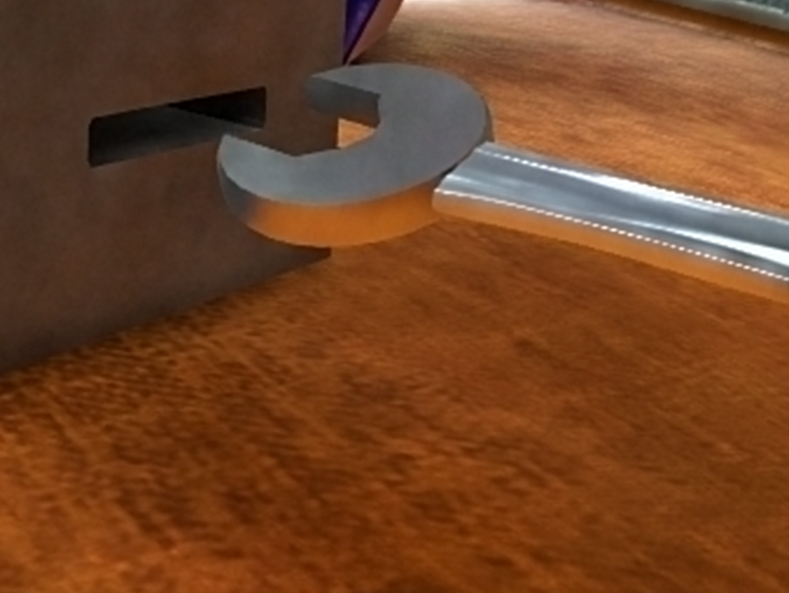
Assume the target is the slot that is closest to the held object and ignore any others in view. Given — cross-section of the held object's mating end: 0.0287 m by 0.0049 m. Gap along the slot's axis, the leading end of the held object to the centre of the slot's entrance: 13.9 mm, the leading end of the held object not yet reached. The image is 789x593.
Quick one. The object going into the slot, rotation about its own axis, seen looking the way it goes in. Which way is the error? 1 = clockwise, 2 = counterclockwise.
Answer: 2
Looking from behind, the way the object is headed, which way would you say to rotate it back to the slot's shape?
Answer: Clockwise.
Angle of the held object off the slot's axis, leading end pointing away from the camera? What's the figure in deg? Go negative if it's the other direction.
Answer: +0.7
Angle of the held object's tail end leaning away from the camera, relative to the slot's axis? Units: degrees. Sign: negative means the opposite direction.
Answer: -0.7
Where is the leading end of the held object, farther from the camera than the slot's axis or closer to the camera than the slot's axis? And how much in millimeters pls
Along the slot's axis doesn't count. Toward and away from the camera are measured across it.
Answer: 3.3 mm closer
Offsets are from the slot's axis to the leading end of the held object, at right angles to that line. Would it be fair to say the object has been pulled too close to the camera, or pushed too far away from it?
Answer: pulled
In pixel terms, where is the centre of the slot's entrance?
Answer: (183, 124)
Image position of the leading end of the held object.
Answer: (260, 123)
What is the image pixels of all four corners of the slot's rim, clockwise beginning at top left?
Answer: (88, 118), (267, 85), (264, 129), (87, 169)
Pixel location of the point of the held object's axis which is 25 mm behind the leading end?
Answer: (449, 171)
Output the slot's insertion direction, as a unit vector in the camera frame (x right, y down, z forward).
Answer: [-0.80, -0.15, 0.58]
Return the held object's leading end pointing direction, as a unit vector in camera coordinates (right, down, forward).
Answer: [-0.79, -0.16, 0.59]
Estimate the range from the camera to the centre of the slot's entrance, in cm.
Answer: 16.2 cm
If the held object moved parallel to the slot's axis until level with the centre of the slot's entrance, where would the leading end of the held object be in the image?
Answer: (169, 101)
